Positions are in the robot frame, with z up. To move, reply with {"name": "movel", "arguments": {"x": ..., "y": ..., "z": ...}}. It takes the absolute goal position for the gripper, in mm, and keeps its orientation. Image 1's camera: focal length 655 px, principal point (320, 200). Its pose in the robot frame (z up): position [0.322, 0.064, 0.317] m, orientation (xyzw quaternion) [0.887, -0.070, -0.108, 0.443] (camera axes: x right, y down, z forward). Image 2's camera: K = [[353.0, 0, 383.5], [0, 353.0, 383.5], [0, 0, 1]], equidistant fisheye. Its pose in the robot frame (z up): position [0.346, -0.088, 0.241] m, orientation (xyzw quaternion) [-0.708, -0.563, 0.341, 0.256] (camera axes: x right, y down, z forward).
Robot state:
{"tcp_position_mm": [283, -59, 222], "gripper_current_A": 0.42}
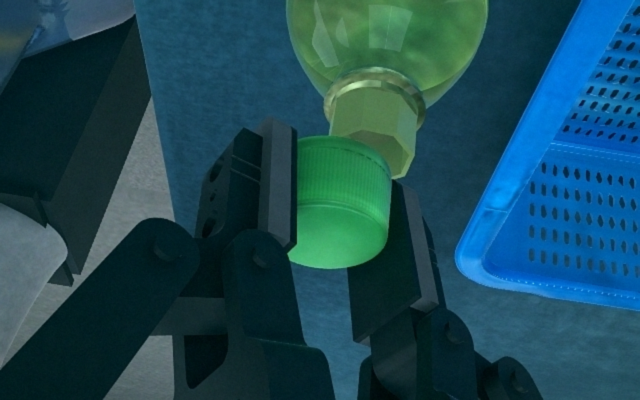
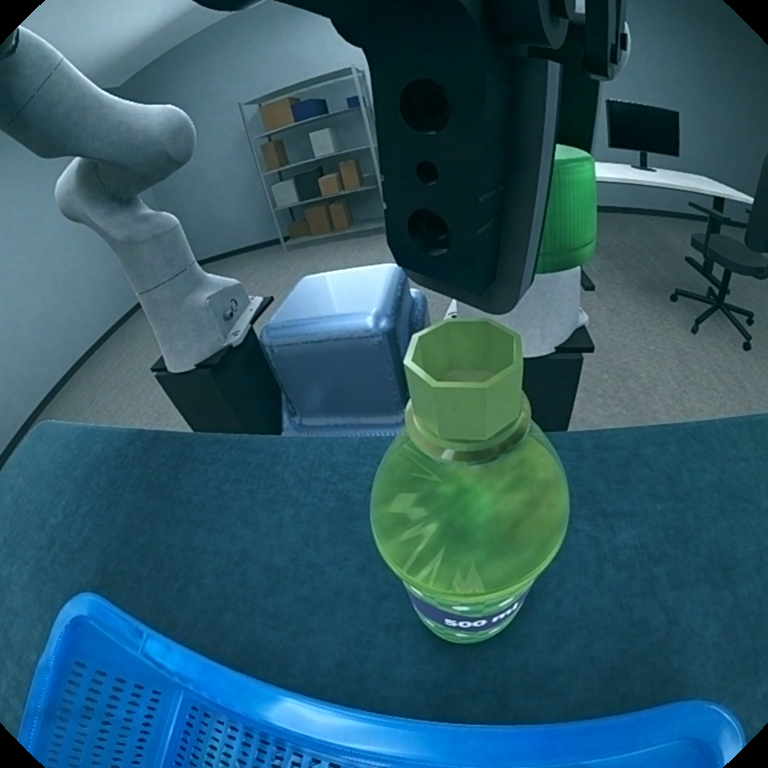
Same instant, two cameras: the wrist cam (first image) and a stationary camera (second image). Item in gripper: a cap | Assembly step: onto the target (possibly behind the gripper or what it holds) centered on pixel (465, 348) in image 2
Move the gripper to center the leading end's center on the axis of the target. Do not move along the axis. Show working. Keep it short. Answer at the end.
Now at [283, -59, 222]
Move by [6, -15, 0]
x: 283 + 6 = 289
y: -59 - 15 = -74
z: 222 + 0 = 222
Final answer: {"name": "movel", "arguments": {"x": 289, "y": -74, "z": 222}}
